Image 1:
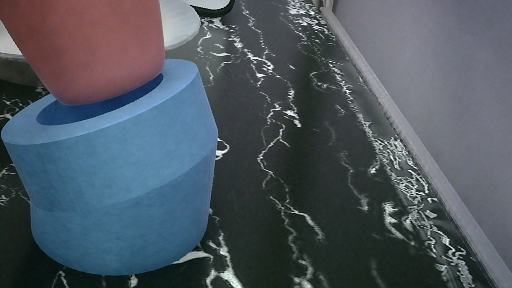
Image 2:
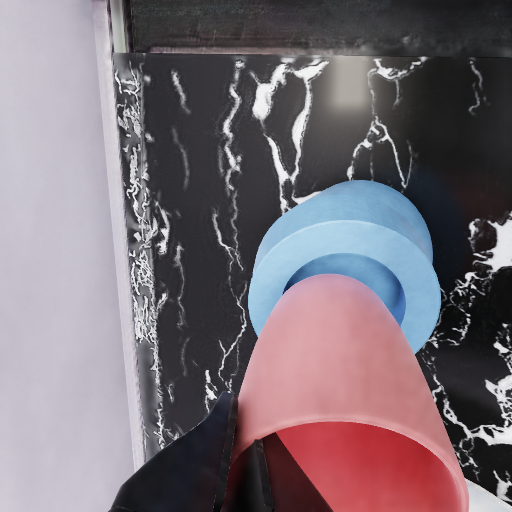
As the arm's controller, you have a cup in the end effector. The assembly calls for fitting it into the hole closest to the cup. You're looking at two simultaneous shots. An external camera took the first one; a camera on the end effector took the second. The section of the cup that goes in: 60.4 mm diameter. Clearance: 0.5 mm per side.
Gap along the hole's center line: 2.4 mm
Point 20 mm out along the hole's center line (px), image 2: (344, 331)
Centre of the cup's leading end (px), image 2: (328, 316)
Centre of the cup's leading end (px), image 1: (113, 85)
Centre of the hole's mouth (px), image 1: (100, 96)
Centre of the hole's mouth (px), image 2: (342, 307)
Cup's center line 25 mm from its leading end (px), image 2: (330, 347)
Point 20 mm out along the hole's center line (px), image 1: (84, 56)
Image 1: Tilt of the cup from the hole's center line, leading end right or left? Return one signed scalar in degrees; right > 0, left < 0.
0.0
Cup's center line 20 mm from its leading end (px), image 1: (97, 44)
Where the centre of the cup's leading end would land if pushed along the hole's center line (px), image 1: (114, 89)
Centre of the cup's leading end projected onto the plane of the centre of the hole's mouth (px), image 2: (328, 313)
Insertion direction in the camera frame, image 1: [0.26, 0.88, 0.38]
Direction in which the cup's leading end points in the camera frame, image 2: [0.10, -0.46, 0.88]
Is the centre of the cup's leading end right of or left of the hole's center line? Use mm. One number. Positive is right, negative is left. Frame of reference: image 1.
7.3
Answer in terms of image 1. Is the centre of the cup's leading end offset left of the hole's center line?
No
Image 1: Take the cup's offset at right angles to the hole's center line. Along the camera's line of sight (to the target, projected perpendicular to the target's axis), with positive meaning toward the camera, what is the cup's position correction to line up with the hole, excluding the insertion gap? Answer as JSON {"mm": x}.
{"mm": 2.4}
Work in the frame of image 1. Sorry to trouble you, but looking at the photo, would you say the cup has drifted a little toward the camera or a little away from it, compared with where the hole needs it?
away
